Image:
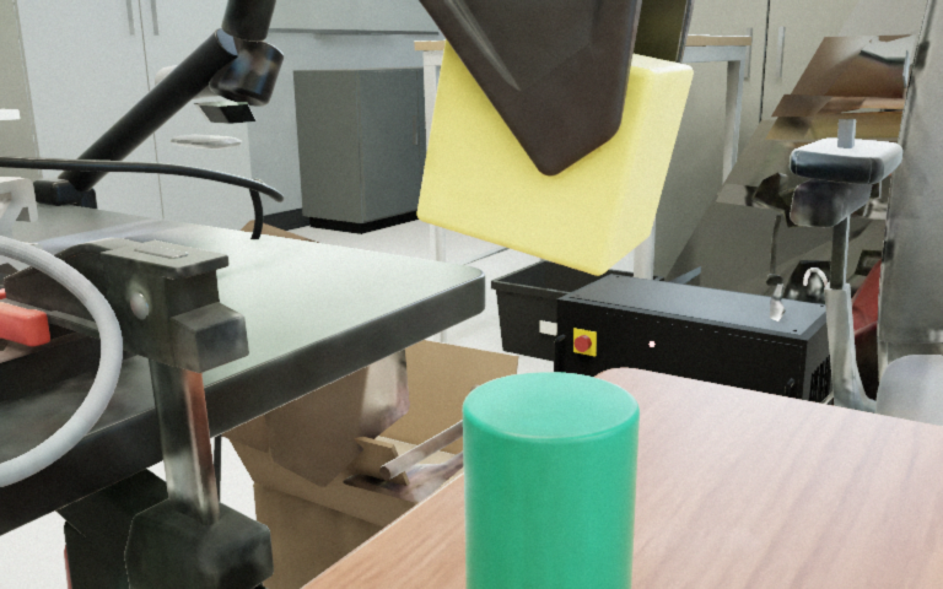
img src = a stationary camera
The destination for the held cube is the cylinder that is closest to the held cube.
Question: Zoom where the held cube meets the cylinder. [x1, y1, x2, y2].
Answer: [270, 129, 730, 589]
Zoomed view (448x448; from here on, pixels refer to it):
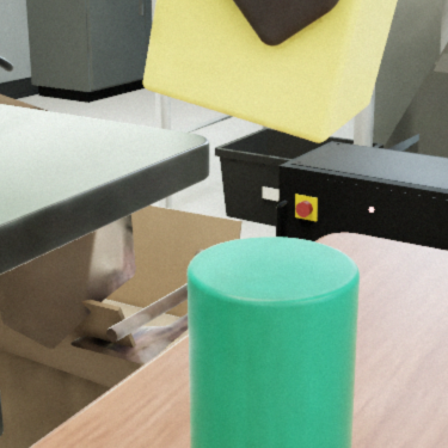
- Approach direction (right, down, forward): [0.02, 0.96, 0.27]
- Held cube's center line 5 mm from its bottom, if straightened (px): [260, 69]
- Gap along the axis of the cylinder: 28.7 mm

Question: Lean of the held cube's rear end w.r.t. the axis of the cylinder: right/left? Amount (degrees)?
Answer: Right, 11 degrees

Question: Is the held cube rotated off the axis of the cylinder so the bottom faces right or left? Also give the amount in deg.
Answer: Left, 11 degrees
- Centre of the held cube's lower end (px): [260, 99]
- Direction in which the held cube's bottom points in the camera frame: [-0.18, 0.92, 0.34]
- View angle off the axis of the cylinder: 67 degrees
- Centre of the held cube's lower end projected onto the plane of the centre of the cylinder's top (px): [259, 262]
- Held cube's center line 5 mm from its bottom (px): [267, 70]

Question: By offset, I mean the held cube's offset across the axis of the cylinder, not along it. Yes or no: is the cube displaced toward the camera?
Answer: No

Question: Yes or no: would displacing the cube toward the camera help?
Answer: Yes
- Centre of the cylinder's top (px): [272, 265]

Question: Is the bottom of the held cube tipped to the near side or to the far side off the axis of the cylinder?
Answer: Far side

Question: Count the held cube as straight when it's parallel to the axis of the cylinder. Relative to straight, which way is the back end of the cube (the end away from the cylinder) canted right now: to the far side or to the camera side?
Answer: Camera side

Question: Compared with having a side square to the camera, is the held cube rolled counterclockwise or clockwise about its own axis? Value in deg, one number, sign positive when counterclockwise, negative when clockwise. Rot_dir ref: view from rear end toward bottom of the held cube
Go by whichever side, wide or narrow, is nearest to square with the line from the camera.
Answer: -18
